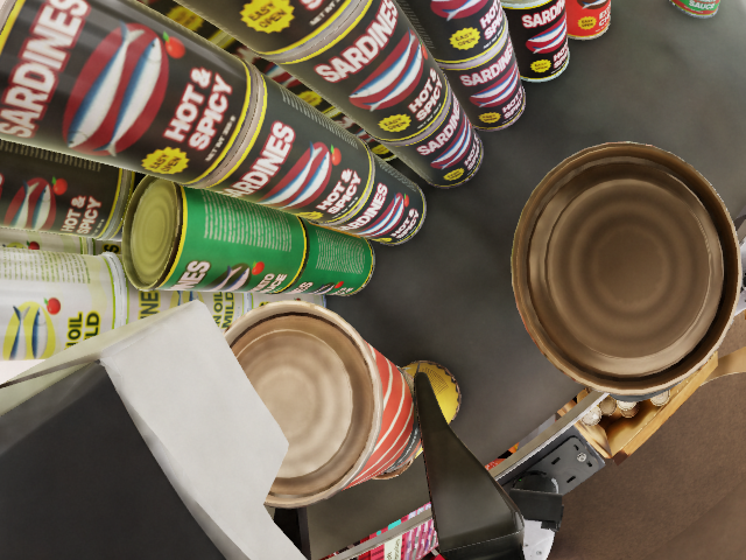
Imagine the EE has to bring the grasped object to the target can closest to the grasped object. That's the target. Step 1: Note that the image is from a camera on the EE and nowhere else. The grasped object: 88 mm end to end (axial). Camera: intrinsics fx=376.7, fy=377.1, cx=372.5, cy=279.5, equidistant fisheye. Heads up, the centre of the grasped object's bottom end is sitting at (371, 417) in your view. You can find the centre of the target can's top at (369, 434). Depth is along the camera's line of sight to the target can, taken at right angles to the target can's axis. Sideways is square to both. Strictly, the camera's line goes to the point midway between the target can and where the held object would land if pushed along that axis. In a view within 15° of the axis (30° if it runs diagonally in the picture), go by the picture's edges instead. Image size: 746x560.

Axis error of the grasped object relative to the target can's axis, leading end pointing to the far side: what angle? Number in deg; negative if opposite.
20
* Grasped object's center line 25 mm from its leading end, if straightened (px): (342, 434)
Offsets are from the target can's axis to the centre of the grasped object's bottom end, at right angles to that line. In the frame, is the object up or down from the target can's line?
It's up from the line in the frame.
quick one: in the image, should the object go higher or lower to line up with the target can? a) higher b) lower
b
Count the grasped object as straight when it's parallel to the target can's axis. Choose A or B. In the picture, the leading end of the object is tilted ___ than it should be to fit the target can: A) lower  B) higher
A
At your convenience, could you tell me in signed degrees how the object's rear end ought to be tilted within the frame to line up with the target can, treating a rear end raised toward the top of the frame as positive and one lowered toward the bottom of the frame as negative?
-9°
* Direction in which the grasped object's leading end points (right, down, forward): [0.27, 0.38, 0.89]
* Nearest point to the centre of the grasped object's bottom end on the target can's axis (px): (350, 446)
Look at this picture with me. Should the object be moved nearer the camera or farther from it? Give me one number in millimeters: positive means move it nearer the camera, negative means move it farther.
-19 mm
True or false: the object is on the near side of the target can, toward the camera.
True
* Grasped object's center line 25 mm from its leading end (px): (354, 415)
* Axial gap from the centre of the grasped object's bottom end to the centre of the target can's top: 19 mm
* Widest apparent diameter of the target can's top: 101 px
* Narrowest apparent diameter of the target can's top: 84 px
